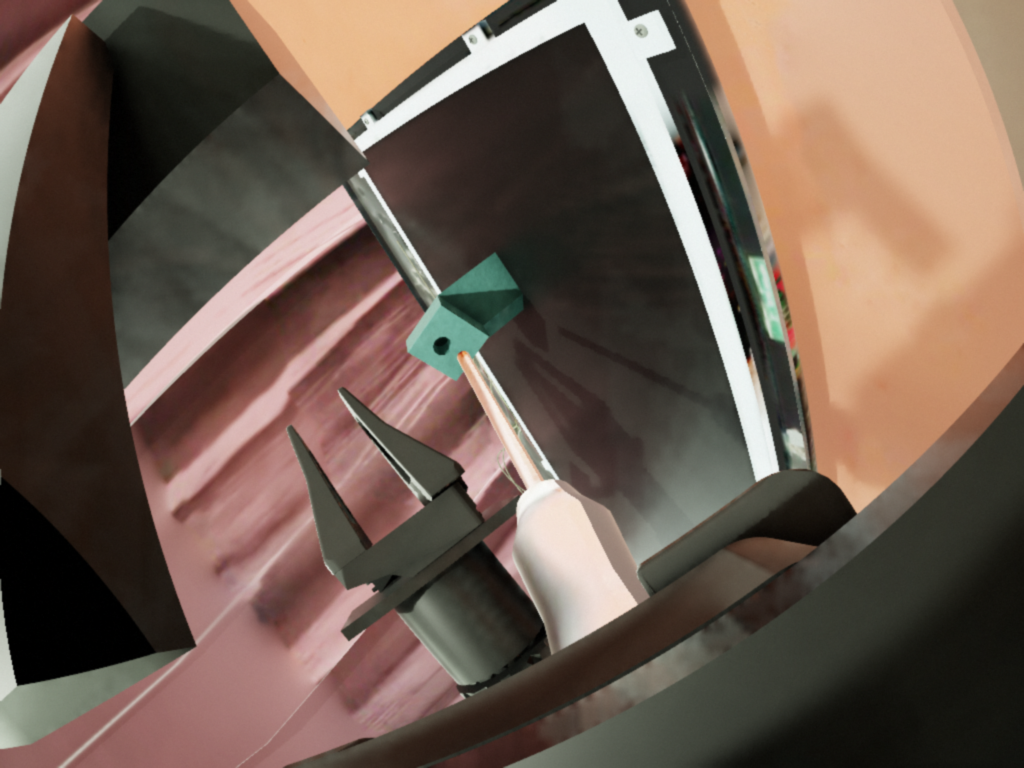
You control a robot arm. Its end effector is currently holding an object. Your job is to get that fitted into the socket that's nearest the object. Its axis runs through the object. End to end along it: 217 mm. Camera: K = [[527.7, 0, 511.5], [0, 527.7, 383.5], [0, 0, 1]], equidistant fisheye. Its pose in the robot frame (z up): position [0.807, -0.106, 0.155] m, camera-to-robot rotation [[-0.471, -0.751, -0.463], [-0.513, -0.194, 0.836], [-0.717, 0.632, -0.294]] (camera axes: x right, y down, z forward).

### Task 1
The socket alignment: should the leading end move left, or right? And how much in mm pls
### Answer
left, 7.5 mm
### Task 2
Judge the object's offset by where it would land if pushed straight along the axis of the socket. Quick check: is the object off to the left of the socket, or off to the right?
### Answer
It's off to the right.
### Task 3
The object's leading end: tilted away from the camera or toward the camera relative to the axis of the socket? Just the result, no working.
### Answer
toward
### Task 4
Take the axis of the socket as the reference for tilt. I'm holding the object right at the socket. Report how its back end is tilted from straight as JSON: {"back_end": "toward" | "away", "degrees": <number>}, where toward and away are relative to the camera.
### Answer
{"back_end": "away", "degrees": 5.7}
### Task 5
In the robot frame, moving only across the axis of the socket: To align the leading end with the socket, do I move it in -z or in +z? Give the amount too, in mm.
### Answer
+z, 6.8 mm
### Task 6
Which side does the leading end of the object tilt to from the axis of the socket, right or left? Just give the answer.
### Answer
left
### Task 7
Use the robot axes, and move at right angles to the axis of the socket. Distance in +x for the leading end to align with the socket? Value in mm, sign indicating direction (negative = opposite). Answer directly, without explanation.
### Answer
1.9
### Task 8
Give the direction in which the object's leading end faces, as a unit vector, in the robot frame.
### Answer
[0.10, 0.94, -0.34]
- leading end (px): (463, 356)
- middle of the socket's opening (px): (442, 346)
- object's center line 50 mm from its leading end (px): (490, 412)
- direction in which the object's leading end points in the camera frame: [-0.29, -0.47, 0.83]
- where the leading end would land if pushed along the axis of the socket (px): (456, 341)
